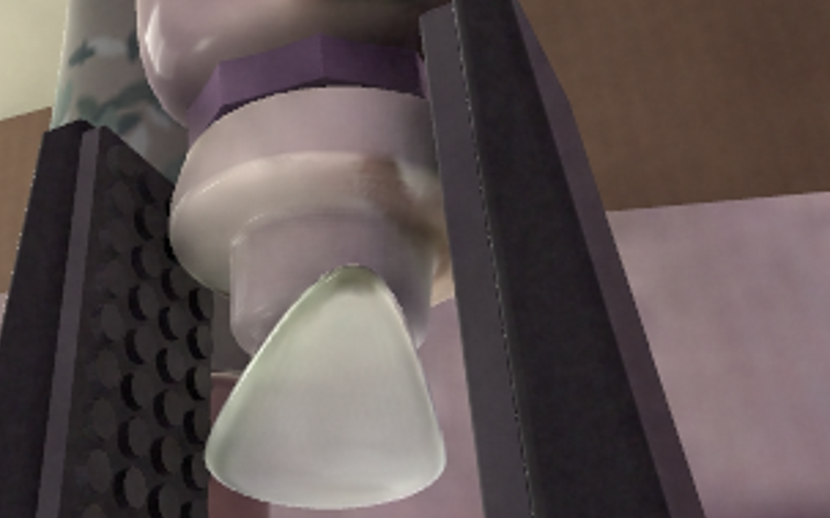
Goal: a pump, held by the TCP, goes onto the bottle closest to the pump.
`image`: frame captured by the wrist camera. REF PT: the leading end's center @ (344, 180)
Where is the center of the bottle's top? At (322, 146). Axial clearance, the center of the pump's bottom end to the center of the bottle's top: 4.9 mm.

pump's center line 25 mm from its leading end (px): (341, 431)
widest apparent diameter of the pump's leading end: 322 px
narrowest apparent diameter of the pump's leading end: 182 px
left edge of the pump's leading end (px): (184, 183)
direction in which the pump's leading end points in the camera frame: [0.00, -0.78, 0.63]
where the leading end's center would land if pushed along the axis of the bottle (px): (339, 135)

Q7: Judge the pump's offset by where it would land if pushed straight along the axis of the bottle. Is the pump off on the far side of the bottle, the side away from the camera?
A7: No

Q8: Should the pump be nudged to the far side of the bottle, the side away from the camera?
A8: Yes

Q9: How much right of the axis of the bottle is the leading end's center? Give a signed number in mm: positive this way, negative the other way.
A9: +1.9

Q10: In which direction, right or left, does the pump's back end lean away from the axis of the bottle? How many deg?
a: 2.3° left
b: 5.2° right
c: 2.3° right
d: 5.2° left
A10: d

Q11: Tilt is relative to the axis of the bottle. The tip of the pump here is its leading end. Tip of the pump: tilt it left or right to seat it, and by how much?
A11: Left by 5.2°

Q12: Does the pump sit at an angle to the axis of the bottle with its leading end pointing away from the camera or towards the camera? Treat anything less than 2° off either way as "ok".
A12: away
